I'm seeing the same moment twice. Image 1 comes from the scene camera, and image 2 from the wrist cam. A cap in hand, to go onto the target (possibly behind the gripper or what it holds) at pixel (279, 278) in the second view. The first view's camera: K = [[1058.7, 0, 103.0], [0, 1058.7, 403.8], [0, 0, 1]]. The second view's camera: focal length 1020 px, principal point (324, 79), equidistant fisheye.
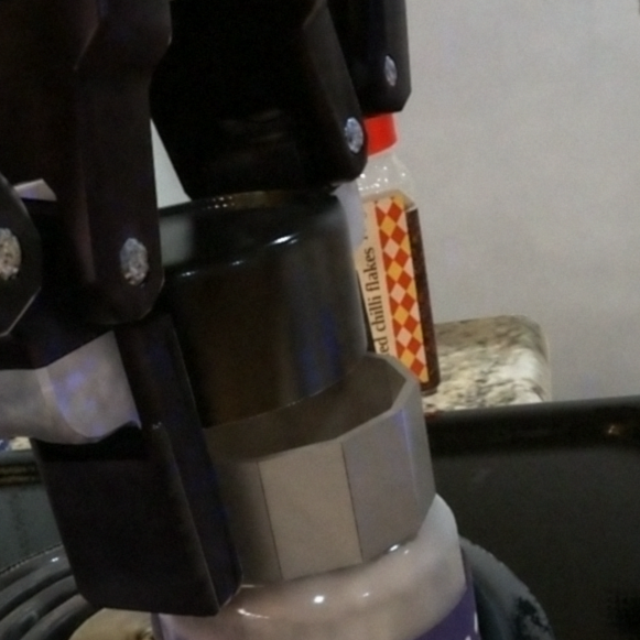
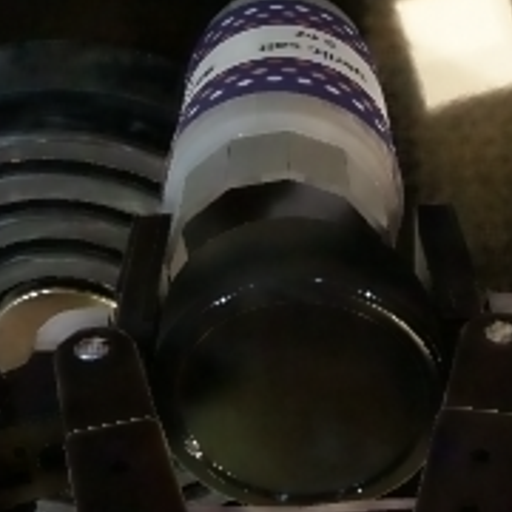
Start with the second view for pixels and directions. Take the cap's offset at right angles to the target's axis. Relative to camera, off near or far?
Far

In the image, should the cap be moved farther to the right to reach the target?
No
